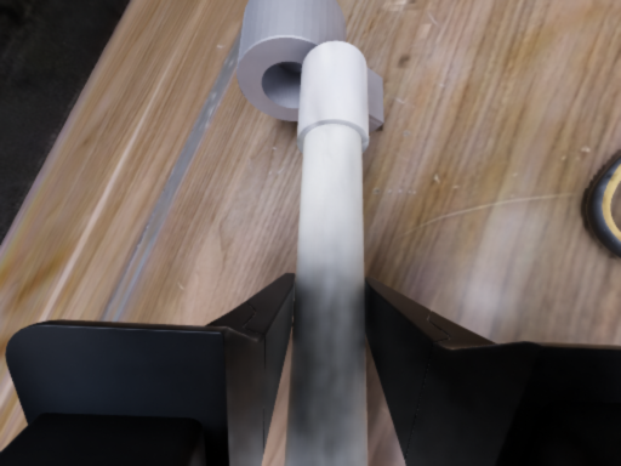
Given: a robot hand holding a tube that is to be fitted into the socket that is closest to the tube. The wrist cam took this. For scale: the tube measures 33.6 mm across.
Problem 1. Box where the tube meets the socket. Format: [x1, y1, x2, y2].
[120, 0, 500, 380]
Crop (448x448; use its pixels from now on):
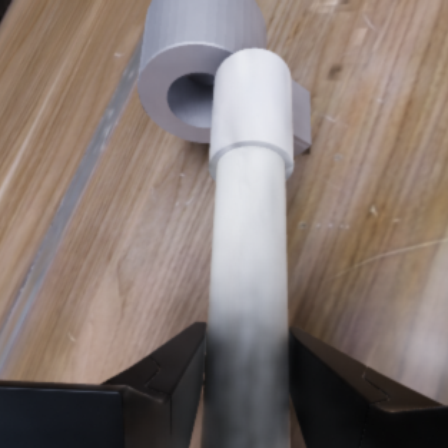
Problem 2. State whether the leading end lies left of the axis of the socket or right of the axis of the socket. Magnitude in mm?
right, 22.7 mm
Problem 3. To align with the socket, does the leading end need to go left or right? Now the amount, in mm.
left, 22.7 mm
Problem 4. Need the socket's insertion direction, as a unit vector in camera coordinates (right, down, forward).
[0.04, -0.97, 0.24]
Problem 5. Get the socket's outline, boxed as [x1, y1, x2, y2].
[166, 72, 238, 127]
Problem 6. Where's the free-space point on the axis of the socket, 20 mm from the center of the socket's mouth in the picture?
(200, 138)
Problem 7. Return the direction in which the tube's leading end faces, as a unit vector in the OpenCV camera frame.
[0.04, -0.95, 0.31]
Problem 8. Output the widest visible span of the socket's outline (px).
72 px
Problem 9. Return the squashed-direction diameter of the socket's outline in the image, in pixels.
54 px
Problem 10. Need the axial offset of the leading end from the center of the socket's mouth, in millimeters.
3.8 mm
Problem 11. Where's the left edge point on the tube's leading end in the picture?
(214, 83)
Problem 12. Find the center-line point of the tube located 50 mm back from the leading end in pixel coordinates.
(250, 183)
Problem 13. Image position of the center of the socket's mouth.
(202, 103)
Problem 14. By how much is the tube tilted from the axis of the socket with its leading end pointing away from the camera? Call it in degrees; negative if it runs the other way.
+4.2
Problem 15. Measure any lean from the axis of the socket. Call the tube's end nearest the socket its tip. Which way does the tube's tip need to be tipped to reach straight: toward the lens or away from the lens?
Toward the lens, by 4.2°.
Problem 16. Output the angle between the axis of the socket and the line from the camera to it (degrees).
47.9 degrees
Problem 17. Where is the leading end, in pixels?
(252, 85)
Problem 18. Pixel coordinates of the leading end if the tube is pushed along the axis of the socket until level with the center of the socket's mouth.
(252, 78)
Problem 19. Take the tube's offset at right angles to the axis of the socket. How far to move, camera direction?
15.9 mm away from the camera.
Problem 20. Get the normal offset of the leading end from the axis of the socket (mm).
27.7 mm
